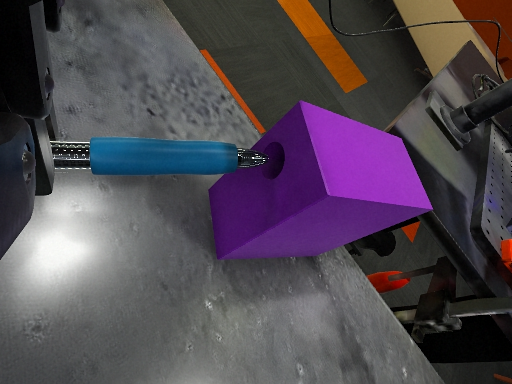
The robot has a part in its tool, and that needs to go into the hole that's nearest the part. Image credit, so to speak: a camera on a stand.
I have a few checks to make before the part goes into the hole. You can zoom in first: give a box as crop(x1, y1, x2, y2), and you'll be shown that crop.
crop(150, 60, 330, 240)
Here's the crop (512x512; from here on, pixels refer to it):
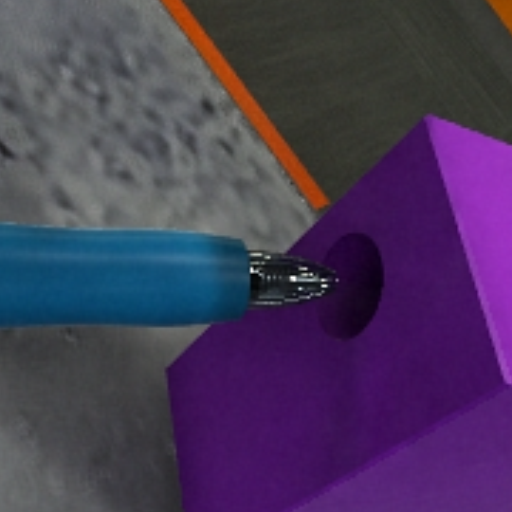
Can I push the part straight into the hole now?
Not yet. Swing the part's rear end 10 degrees up in the image and 12 degrees toward the camera, pivoting on its leading end. Then push it straight in.
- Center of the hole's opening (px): (347, 286)
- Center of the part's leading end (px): (333, 281)
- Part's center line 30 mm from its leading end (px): (83, 277)
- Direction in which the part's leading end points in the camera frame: [0.93, -0.03, 0.37]
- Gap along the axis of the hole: 2.1 mm
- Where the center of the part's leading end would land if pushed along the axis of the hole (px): (346, 284)
